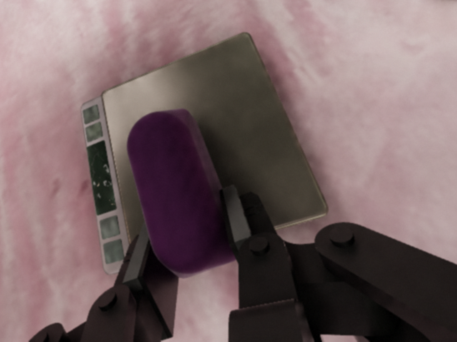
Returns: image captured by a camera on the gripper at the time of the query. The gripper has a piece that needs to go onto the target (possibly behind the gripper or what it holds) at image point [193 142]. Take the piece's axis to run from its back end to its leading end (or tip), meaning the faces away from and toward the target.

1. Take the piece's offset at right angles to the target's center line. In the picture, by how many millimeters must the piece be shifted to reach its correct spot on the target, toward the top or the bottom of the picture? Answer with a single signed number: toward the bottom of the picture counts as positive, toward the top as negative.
-21 mm

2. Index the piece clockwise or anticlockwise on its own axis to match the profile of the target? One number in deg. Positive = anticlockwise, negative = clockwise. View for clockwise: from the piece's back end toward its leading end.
-3
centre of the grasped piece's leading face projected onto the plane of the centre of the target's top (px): (193, 186)

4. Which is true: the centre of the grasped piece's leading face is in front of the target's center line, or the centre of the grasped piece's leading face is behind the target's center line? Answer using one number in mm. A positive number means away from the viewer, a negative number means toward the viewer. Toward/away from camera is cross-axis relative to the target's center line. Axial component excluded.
-7

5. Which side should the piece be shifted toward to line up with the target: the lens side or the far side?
the far side

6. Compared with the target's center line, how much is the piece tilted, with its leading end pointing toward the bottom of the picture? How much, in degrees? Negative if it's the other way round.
1

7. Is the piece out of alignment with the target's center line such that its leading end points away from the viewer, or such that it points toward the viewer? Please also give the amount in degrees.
away, 3 deg

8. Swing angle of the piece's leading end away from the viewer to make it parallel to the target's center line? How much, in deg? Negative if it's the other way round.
-3
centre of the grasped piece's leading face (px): (190, 186)
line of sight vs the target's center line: 17 deg
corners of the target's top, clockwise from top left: (98, 91), (248, 28), (335, 217), (131, 272)
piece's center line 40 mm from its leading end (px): (165, 184)
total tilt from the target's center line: 3 deg
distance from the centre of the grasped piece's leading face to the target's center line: 22 mm
